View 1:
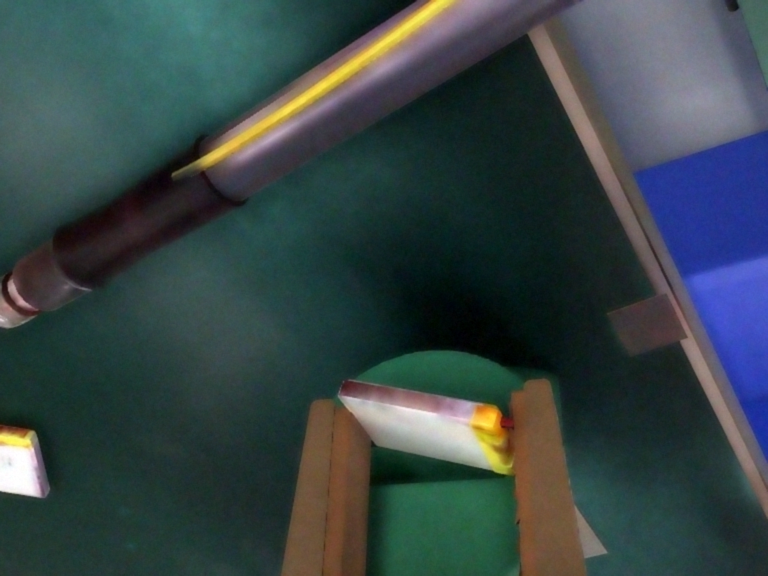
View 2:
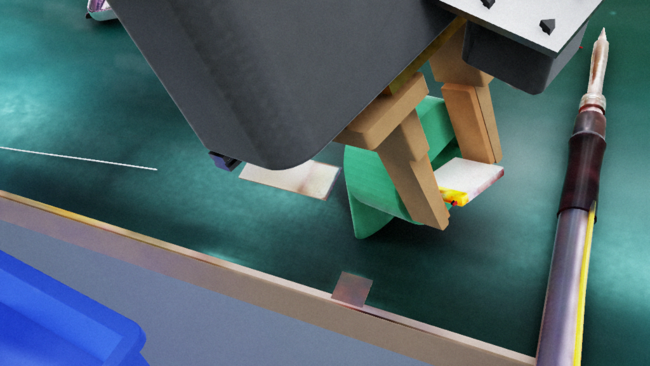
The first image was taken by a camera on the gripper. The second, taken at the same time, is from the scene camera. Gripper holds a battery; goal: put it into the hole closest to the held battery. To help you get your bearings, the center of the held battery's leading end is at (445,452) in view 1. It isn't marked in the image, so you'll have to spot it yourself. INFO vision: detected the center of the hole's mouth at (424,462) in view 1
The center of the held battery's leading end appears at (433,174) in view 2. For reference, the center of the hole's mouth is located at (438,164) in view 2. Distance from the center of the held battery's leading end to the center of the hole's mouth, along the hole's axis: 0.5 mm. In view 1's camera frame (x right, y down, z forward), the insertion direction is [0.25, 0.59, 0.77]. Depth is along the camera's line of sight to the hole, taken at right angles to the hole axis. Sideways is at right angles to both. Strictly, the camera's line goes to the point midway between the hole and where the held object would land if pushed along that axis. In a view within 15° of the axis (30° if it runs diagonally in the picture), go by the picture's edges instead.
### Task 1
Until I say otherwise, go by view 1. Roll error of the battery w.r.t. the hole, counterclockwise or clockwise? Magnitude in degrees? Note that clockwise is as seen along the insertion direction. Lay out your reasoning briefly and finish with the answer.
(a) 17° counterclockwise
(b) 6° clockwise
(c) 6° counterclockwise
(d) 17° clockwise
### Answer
Across its leading end, its midline runs from (377,438) to (519,467)
Matched to the hole, that would run from (373,458) to (521,446)
So it's rolled about 17° clockwise
=> d

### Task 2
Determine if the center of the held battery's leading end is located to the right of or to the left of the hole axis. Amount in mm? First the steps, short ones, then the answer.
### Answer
Leading end at (445,452), hole at (424,462)
Gap along the axis ≈ 0.5 mm
Pushed straight in, it lands at (446,453)
Its miss has a component of 23.5 px right
Scale that way ≈ 5.53 px/mm
Offset = 23.5 / 5.53 = 4.2 mm
=> right, 4.2 mm

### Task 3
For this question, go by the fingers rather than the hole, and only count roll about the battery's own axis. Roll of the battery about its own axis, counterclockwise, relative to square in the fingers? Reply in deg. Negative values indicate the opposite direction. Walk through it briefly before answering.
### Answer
Across its leading end, its midline runs from (377,438) to (519,467)
Square in the fingers, that would run from (373,457) to (521,447)
So it's rolled about 17° clockwise
=> -17
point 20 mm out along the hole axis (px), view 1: (398,410)
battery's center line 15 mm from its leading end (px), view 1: (427,413)
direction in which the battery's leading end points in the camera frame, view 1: [0.26, 0.59, 0.76]
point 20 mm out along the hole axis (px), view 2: (483,178)
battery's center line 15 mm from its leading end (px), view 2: (467,184)
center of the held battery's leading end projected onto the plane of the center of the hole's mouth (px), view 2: (432,173)

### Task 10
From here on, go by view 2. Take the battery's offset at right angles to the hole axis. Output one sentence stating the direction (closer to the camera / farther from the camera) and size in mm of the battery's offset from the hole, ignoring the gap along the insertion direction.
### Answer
The battery is 1.3 mm closer to the camera.

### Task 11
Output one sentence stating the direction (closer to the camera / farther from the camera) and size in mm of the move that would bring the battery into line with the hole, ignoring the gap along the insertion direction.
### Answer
Move it 1.3 mm farther from the camera.

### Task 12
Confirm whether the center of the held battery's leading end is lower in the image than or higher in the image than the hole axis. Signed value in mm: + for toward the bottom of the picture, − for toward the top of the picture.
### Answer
4.1

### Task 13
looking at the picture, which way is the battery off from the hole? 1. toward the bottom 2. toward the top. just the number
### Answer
1
